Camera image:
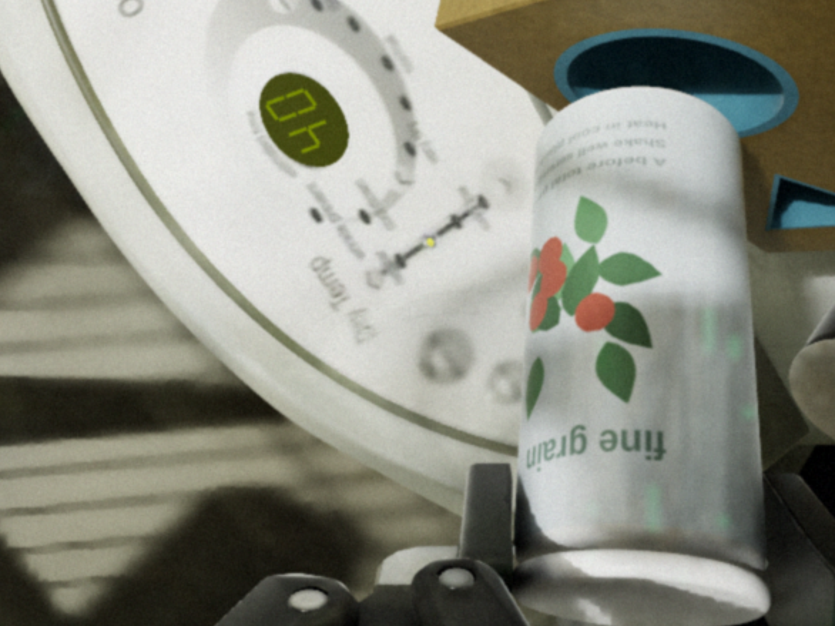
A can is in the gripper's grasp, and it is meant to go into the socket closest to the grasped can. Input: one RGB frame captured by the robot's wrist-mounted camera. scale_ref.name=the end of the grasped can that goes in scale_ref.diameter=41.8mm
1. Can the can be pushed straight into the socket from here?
Not yet. Tilt the can's tail end 8° left and 15° away from the camera, pivoting on its leading end. Move the can 5.1 mm right and 4.3 mm toward the camera. Then guide it straight in.
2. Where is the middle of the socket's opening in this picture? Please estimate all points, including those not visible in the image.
(672, 91)
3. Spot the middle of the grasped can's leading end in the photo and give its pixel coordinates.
(636, 149)
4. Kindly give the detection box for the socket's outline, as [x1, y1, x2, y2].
[566, 36, 783, 135]
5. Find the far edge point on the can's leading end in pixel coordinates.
(630, 204)
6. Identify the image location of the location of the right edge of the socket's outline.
(782, 106)
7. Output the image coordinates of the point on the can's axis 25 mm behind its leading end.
(634, 254)
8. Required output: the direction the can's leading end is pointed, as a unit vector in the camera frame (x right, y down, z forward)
[0.09, -0.89, 0.45]
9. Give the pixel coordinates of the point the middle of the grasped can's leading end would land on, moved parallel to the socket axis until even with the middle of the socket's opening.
(645, 96)
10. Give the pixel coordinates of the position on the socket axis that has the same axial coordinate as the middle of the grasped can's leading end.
(663, 144)
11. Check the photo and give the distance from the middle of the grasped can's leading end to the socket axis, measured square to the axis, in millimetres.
6.7
